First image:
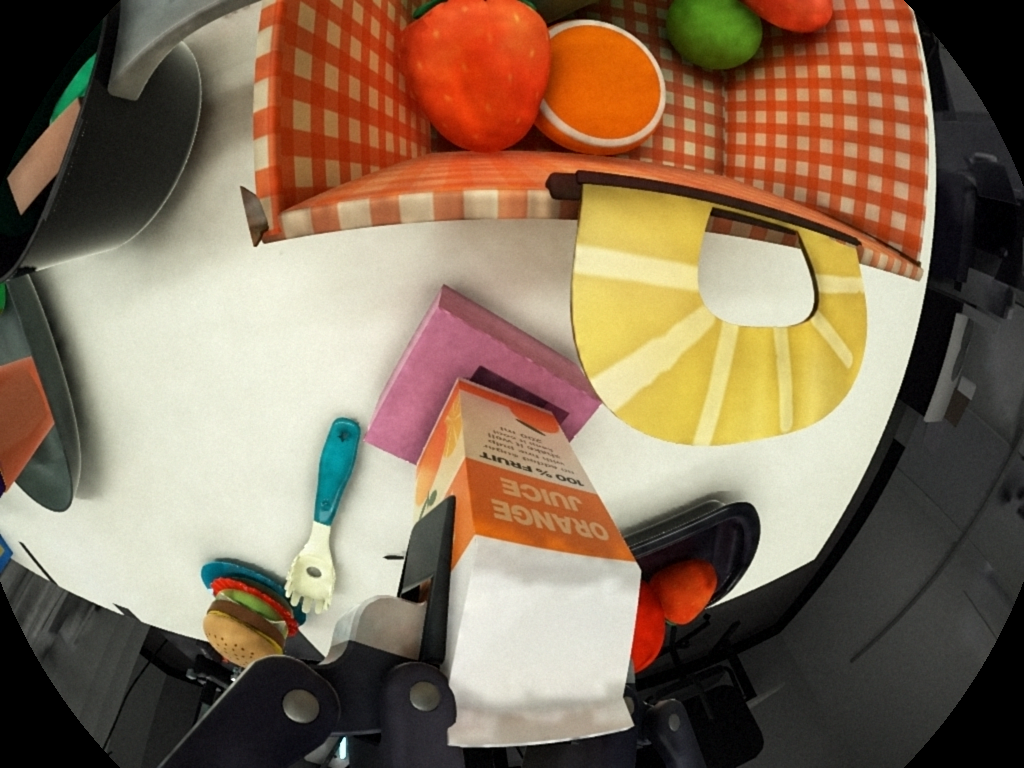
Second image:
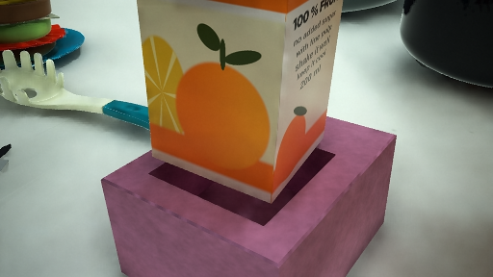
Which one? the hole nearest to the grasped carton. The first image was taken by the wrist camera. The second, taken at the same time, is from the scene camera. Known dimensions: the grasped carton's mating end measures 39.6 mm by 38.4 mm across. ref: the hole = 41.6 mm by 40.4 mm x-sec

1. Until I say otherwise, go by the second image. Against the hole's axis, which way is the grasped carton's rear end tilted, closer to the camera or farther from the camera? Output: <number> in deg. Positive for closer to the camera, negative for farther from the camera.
+3
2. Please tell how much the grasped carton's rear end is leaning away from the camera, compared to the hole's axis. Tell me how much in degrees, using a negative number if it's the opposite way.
-3
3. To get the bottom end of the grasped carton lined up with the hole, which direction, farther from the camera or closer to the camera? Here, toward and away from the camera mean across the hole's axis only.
closer
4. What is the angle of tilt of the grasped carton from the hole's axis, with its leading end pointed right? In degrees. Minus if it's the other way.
-4
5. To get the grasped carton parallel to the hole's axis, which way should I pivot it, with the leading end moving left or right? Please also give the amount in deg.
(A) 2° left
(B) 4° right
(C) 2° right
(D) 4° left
B
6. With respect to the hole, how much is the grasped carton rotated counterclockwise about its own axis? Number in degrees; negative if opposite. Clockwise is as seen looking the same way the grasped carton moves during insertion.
+7
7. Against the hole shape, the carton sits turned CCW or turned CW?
CCW
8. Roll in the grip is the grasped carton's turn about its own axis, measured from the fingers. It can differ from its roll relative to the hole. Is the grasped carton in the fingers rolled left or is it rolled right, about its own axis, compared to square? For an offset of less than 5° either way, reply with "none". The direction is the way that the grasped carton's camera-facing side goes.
right
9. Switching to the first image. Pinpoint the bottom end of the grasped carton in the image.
(483, 438)
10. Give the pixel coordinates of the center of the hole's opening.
(495, 431)
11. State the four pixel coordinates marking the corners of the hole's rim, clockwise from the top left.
(479, 363), (569, 413), (509, 486), (423, 448)
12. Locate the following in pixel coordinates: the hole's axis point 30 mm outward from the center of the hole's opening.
(504, 484)
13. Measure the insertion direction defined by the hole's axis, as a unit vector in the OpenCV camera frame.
[-0.12, -0.45, 0.89]
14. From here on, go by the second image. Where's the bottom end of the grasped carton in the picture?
(242, 146)
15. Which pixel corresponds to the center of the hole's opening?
(244, 163)
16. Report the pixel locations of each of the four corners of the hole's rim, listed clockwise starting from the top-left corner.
(146, 173), (231, 120), (338, 154), (263, 226)
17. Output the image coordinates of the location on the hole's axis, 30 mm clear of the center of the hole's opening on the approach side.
(240, 68)
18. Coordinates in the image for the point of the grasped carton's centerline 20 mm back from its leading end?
(244, 87)
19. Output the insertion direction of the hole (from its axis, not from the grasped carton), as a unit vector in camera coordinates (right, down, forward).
[0.03, 0.87, 0.49]
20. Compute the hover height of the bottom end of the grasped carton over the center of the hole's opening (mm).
3.0
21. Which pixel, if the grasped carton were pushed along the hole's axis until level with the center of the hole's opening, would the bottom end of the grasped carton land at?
(242, 154)
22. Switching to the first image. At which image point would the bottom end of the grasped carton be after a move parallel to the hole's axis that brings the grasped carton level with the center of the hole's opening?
(482, 434)
